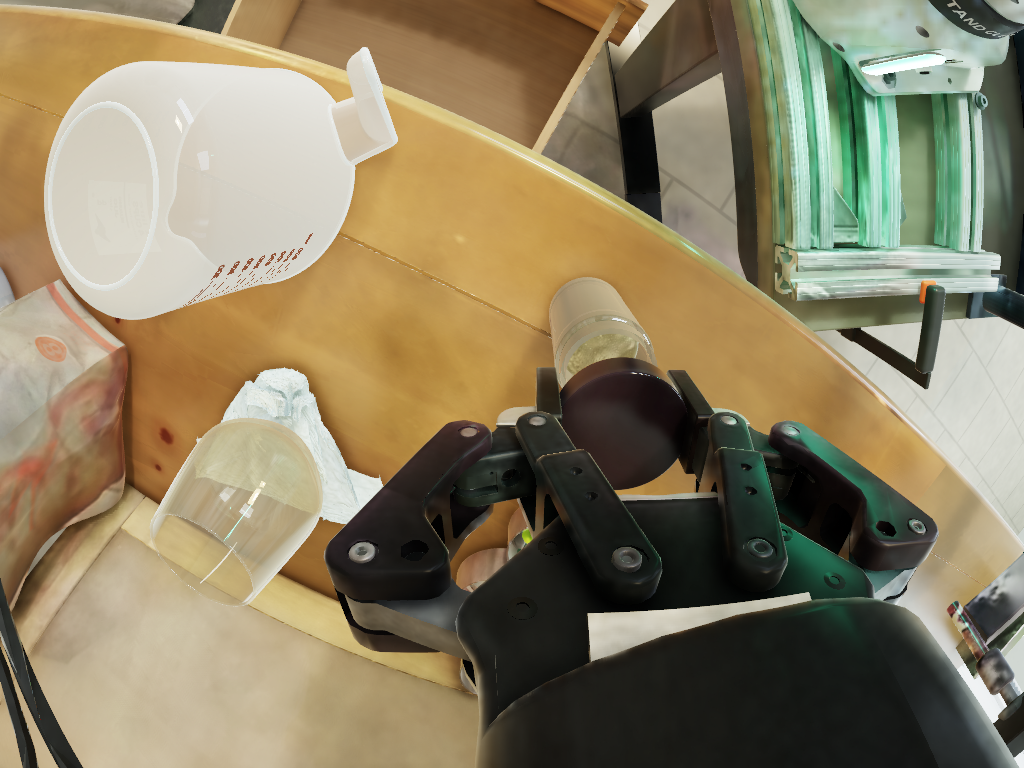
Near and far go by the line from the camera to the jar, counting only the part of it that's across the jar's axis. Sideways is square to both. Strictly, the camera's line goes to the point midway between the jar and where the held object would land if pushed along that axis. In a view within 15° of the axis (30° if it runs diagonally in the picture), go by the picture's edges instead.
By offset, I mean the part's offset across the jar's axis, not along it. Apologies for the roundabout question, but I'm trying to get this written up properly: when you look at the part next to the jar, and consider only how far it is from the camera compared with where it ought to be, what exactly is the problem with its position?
It's too far from the camera
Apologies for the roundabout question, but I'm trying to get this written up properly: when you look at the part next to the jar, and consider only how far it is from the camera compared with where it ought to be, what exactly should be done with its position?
Move it closer to the camera
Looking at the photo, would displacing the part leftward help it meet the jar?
No
